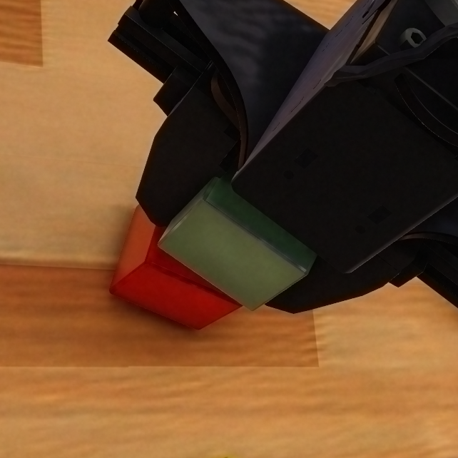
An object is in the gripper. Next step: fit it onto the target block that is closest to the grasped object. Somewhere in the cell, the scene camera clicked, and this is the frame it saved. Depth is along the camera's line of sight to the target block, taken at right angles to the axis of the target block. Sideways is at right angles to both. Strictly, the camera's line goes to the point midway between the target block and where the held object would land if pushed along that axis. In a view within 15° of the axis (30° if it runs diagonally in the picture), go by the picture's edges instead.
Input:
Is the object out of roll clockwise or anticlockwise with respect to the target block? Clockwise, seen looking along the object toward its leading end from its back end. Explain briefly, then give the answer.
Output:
Across its leading end, its midline runs from (181, 202) to (276, 268)
Matched to the target block, that would run from (176, 213) to (280, 257)
So it's rolled about 14° clockwise
Final answer: clockwise

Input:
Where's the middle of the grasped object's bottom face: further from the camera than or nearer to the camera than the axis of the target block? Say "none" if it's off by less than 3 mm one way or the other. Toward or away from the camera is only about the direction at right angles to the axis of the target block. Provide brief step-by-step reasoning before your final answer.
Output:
Leading end at (229, 235), target block at (210, 237)
Gap along the axis ≈ 19.4 mm
Pushed straight on, it lands at (197, 258)
Its miss has a component of 22.2 px nearer to the camera
Scale that way ≈ 3.2 px/mm
Offset = 22.2 / 3.2 = 6.9 mm
Final answer: nearer

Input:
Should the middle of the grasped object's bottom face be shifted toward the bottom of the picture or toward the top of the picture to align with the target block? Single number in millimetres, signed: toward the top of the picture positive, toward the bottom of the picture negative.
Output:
+2.5

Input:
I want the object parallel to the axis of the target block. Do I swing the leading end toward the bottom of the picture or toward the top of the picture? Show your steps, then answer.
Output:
Leading end at (229, 235)
10 mm back along its center line: (246, 220)
If it were straight, that would be at (247, 222)
The difference has a component of 2.5 px toward the top of the picture
At about 4.15 px/mm, that's 2.5 / 4.15 = 0.6 mm
Its back end leans asin(0.6 / 10) = 3° that way, so its leading end points toward the bottom of the picture
Final answer: up

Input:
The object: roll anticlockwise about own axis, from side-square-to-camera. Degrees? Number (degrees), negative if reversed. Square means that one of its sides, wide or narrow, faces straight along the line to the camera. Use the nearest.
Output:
+16

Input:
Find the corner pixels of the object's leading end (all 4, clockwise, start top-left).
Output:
(206, 160), (298, 226), (252, 313), (154, 245)

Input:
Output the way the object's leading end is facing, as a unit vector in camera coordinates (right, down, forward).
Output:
[-0.43, 0.34, 0.84]

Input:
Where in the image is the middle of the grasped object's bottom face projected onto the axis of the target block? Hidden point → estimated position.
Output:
(242, 214)

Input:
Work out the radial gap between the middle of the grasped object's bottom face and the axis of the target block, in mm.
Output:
7.4 mm
